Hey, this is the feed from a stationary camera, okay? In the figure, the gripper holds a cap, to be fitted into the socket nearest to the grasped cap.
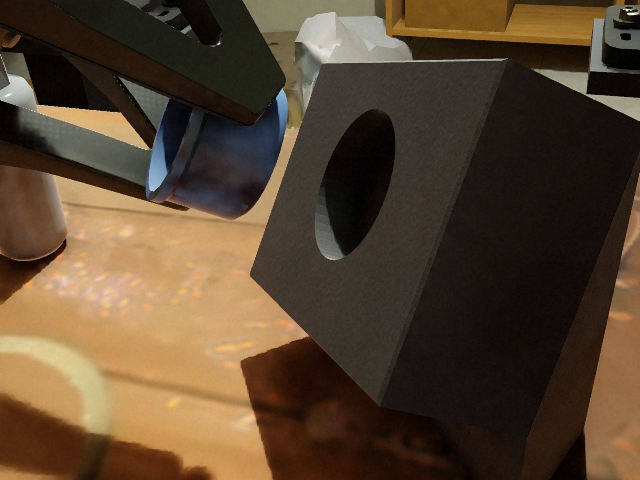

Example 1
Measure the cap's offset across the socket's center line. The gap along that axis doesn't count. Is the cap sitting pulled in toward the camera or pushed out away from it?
Pushed out away from the camera, 6.5 mm.
